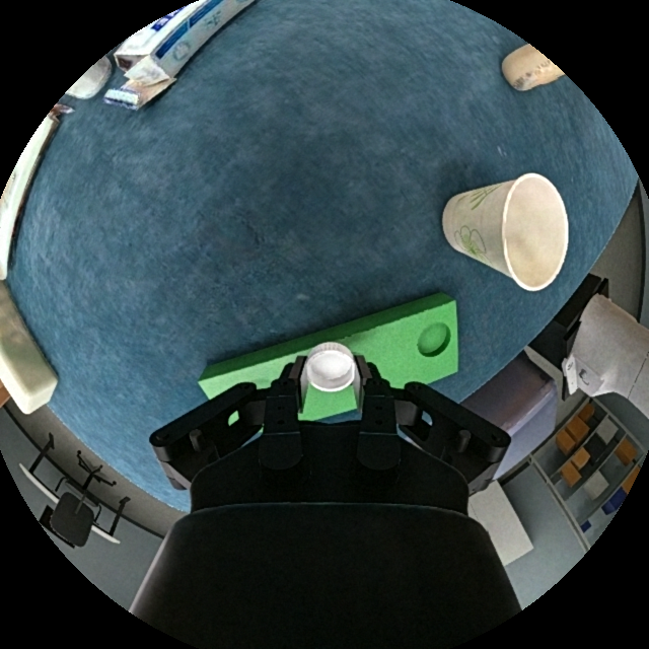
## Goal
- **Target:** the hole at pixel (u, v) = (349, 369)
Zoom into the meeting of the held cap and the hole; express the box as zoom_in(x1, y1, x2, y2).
zoom_in(250, 270, 380, 400)
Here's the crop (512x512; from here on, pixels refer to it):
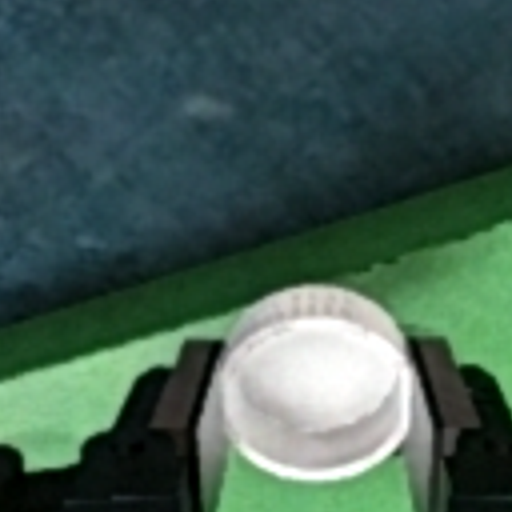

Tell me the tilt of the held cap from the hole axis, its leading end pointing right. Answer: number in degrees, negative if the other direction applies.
6

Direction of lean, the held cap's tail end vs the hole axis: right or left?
left

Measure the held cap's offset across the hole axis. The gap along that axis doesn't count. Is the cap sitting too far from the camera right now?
No

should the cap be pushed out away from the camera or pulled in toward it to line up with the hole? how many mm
pushed out away from the camera, 26 mm

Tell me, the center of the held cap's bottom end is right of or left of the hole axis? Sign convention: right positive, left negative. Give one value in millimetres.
-12

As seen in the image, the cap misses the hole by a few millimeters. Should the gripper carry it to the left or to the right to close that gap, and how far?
To the right, 12 mm
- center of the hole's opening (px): (390, 393)
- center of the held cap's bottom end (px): (316, 359)
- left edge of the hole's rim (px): (312, 412)
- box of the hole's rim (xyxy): [310, 324, 469, 456]
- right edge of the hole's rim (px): (468, 373)
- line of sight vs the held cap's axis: 34 deg
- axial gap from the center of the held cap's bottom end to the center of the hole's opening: 20 mm
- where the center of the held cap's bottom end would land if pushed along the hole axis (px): (305, 303)
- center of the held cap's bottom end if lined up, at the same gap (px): (408, 453)
